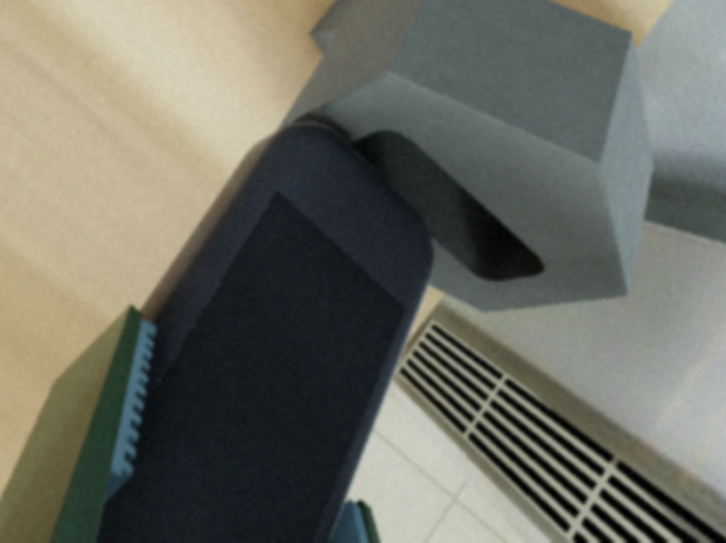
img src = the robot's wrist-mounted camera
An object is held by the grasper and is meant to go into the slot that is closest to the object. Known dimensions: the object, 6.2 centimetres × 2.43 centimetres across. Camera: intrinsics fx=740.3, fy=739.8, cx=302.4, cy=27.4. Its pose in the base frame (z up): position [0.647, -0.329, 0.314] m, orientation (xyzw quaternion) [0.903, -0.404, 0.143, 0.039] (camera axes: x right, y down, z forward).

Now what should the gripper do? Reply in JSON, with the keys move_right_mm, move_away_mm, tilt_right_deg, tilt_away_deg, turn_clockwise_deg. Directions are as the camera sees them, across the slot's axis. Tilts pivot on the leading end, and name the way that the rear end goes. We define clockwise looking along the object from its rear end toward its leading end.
{"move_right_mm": 26.1, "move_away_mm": 1.8, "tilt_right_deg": 0, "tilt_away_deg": 3, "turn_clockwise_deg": -1}
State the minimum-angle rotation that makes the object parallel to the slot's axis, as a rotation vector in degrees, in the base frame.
[1, -3, 2]
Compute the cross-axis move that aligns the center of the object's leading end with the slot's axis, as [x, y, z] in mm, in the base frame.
[5.0, -23.7, 10.0]
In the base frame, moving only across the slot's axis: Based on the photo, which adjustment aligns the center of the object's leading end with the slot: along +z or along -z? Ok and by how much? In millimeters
+z, 10.0 mm
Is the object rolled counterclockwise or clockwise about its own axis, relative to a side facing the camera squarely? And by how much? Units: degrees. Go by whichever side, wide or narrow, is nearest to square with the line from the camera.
Clockwise, 25 degrees
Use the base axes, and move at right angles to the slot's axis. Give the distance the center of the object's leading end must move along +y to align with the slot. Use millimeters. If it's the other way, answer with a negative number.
-23.7
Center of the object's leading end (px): x=358, y=176
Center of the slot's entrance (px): x=442, y=209
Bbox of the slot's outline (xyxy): [333, 123, 555, 283]
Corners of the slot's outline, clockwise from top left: x=333, y=150, x=393, y=123, x=555, y=272, x=483, y=283
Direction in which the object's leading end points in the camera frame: [0.44, -0.61, 0.67]
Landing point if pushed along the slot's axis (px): x=363, y=167
